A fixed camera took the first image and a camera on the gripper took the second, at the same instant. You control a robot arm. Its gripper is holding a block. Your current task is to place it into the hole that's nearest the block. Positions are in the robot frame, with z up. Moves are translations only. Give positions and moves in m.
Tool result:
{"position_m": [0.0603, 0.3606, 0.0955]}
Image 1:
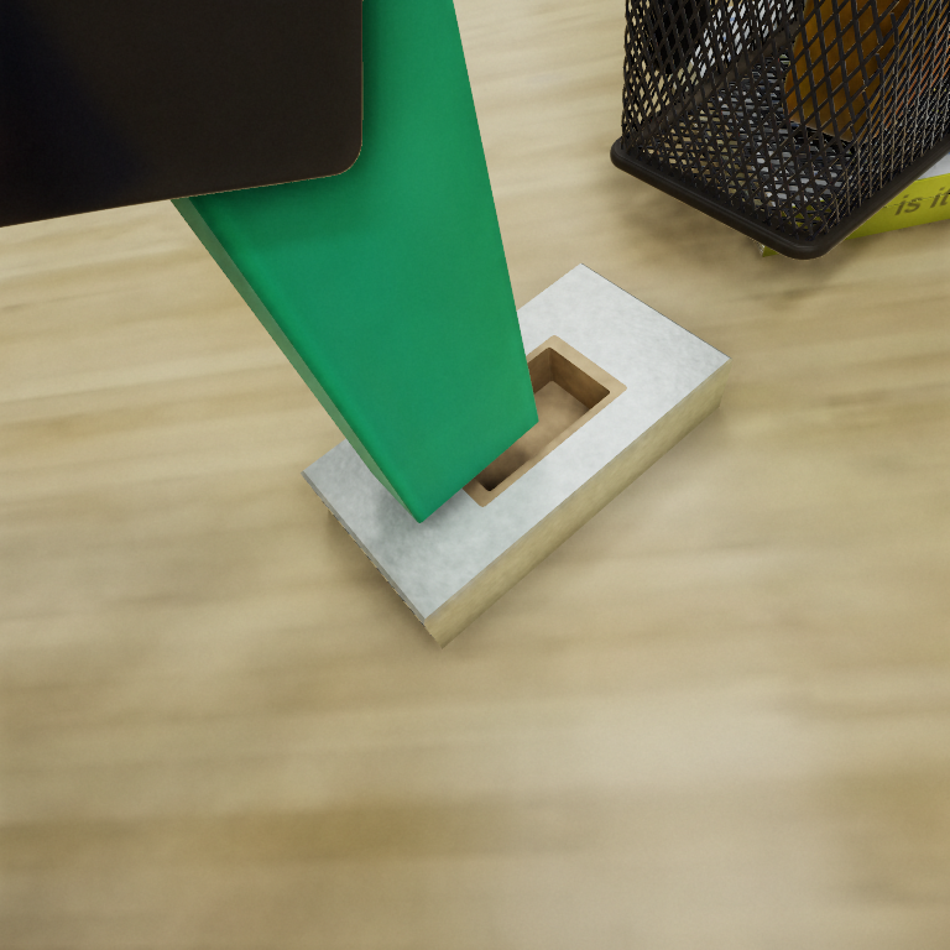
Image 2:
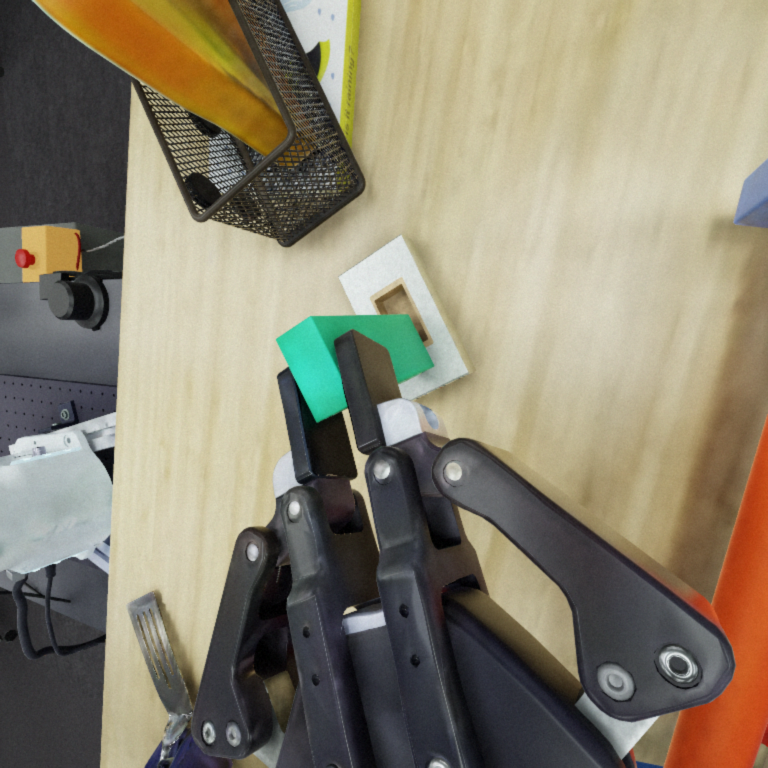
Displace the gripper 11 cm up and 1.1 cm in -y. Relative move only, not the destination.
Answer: [0.0000, -0.0110, 0.1100]
